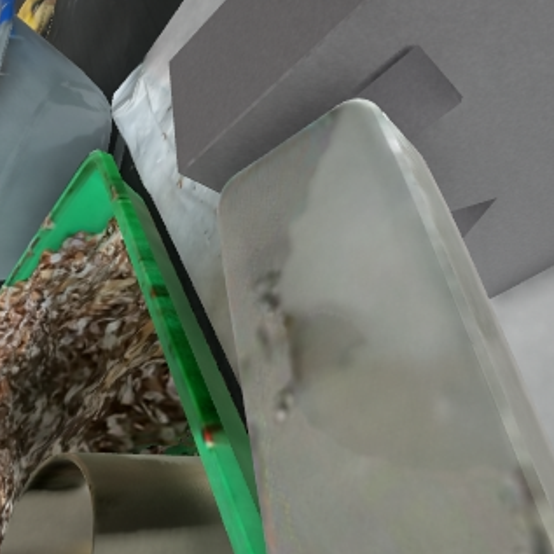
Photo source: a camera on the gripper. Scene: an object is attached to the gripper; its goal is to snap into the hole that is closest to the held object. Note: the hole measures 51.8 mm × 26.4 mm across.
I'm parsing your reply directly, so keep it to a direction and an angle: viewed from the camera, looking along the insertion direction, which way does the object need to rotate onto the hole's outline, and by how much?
counterclockwise 5.6°
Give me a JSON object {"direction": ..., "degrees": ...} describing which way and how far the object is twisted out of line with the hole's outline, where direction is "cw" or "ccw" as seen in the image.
{"direction": "cw", "degrees": 5.6}
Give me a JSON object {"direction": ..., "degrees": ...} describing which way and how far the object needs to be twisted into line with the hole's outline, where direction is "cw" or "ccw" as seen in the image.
{"direction": "ccw", "degrees": 5.6}
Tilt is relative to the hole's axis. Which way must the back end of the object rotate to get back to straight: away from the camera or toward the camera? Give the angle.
Toward the camera, 3.4°
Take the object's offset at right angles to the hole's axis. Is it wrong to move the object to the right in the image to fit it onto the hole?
No
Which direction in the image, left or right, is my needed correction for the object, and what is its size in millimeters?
Right, 13.9 mm
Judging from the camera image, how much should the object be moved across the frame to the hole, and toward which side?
13.9 mm toward the right
